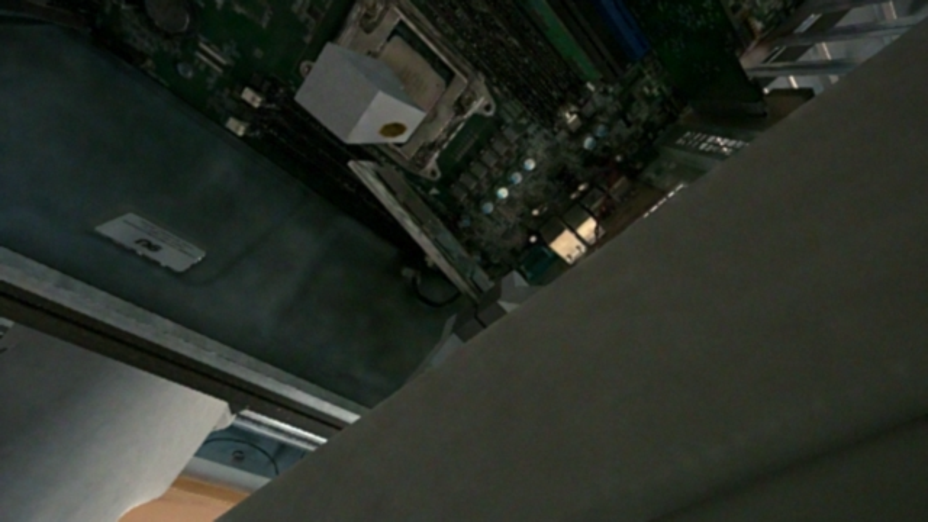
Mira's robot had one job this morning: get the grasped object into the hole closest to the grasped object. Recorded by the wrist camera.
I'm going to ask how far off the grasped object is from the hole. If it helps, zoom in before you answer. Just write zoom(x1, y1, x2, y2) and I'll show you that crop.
zoom(180, 10, 570, 400)
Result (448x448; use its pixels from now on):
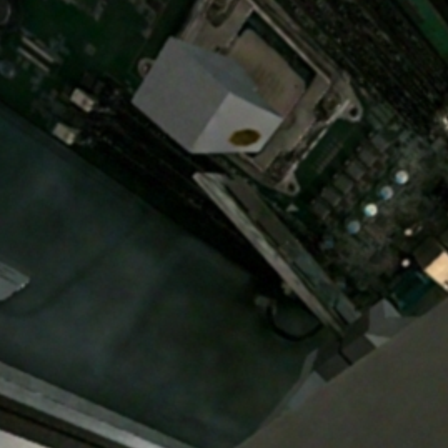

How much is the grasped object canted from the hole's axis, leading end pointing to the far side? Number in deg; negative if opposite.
5

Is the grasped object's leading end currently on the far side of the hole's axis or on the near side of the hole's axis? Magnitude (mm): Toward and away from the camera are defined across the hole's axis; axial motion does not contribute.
Hard to tell from this view: probably between 33 mm to the near side and 21 mm to the near side. A closer look or another angle would help.

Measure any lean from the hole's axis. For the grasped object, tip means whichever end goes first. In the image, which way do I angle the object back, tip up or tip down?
Tip down

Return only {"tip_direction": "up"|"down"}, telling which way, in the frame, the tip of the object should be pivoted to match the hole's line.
{"tip_direction": "down"}

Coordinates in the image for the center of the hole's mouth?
x=246, y=138

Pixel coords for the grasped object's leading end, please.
x=219, y=175

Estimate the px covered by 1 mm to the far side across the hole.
0.7

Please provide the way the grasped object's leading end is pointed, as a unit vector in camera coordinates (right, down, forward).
[-0.66, -0.75, -0.12]

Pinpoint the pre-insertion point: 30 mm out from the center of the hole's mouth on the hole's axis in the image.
x=308, y=194

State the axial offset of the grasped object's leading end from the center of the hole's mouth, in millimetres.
7 mm

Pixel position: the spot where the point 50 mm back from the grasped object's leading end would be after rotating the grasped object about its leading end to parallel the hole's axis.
x=342, y=282

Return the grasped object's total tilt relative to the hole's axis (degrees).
9°
